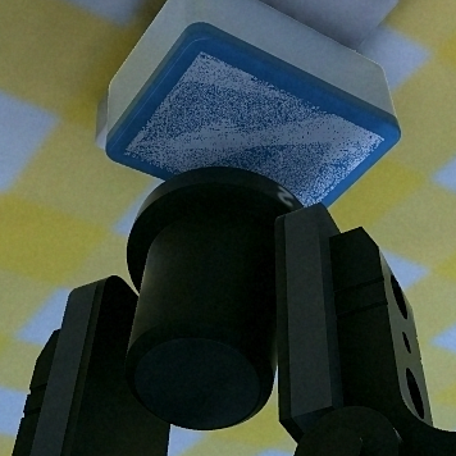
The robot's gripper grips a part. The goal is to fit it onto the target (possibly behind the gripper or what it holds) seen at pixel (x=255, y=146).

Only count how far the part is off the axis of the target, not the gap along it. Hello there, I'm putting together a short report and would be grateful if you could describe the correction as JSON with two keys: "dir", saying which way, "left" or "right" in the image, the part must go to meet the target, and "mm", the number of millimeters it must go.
{"dir": "right", "mm": 6}
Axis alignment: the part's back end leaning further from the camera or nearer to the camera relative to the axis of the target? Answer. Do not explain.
Nearer
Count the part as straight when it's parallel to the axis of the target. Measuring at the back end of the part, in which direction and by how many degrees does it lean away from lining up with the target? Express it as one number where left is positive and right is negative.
+9°
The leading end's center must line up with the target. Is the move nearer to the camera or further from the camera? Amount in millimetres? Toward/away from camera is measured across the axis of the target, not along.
9 mm nearer
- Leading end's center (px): (226, 243)
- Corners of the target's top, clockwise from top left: (194, 28), (410, 133), (302, 234), (97, 158)
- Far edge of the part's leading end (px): (230, 314)
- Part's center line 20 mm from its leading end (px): (210, 321)
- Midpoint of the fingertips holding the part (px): (221, 313)
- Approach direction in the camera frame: [-0.11, -0.76, 0.64]
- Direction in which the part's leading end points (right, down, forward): [0.05, -0.54, 0.84]
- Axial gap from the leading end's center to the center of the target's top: 14 mm
